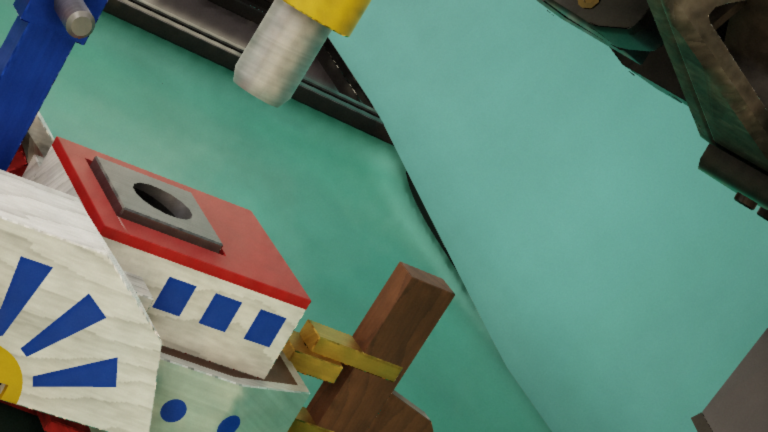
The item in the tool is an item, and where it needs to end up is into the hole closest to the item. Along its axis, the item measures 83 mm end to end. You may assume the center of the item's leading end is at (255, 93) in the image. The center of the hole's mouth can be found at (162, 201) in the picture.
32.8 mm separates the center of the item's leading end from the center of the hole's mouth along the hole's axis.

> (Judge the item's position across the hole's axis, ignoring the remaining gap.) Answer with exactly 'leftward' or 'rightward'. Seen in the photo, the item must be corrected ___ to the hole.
leftward

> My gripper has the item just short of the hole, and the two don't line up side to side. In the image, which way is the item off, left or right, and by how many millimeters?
Right, 6.1 mm

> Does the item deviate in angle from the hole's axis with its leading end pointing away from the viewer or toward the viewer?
Toward

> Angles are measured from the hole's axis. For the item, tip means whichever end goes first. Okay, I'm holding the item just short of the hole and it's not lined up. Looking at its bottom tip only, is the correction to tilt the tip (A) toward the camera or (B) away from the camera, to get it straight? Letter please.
B

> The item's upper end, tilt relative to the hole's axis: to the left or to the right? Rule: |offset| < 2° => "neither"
neither

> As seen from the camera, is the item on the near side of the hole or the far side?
near
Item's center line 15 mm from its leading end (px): (291, 34)
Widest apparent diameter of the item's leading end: 58 px
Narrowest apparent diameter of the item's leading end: 6 px
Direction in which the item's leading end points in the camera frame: [-0.52, 0.84, 0.13]
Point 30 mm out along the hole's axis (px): (227, 87)
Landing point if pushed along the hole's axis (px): (184, 218)
